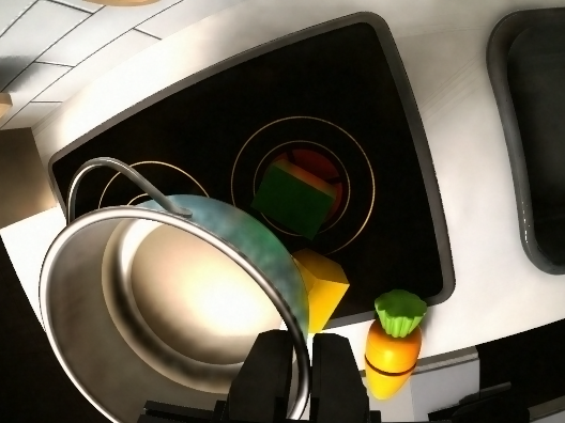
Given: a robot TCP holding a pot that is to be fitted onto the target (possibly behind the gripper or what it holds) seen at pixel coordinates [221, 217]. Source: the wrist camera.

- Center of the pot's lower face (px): (202,298)
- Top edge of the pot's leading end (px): (195,203)
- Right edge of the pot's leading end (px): (298,310)
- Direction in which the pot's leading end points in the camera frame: [0.24, -0.36, 0.90]
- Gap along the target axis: 69.9 mm
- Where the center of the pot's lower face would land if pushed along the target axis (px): (241,252)
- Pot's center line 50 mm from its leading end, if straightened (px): (155,354)
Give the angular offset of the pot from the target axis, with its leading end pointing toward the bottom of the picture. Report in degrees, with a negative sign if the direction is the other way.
-1
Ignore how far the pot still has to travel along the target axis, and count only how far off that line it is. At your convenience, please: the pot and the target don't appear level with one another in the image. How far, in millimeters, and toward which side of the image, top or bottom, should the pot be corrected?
Toward the top, 23.5 mm
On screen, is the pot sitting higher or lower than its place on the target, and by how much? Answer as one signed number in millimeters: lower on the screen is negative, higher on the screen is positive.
-23.5 mm
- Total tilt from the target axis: 1°
